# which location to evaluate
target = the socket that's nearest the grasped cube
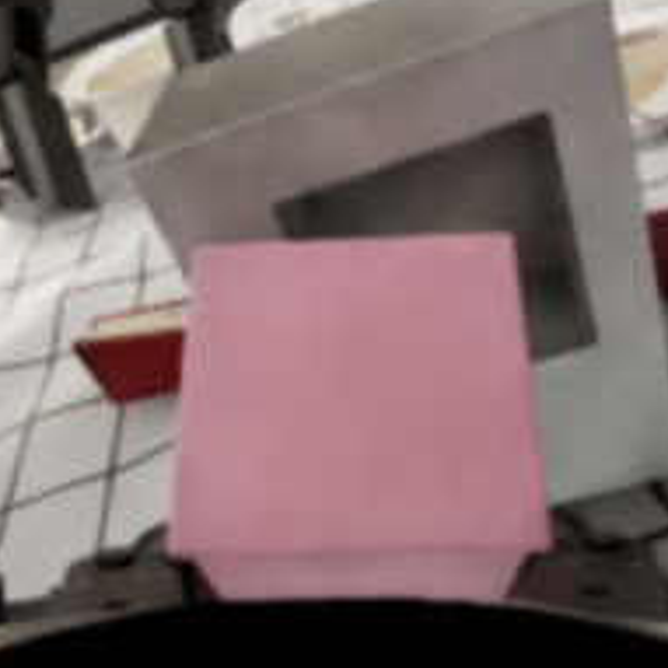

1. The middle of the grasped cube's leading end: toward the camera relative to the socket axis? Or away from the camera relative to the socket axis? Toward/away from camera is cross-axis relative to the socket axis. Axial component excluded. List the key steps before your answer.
Leading end at [356, 318], socket at [444, 278]
Gap along the axis ≈ 15.2 mm
Pushed straight in, it lands at [355, 277]
Its miss has a component of 11.5 px toward the camera
Scale that way ≈ 4.41 px/mm
Offset = 11.5 / 4.41 = 2.6 mm
=> Toward
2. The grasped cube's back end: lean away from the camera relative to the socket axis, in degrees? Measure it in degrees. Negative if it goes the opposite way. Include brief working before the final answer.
If it were straight, the grasped cube would be seen about 32° from end-on
It's seen about 58° from end-on
Its back end leans 58 - 32 = 26° away from the camera, so its leading end points toward the camera
=> 26
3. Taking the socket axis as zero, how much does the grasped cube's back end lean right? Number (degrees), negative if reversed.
-3
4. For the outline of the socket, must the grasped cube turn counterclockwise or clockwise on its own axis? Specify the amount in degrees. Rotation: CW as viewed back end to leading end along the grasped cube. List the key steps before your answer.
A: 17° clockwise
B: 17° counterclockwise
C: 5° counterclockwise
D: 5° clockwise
Across its leading end, its midline runs from [219, 323] to [495, 313]
Matched to the socket, that would run from [231, 342] to [493, 291]
So it's rolled about 17° clockwise
=> B
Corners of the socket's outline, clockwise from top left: [269, 203], [549, 109], [600, 344], [361, 411]
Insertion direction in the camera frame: [-0.01, -0.59, 0.81]
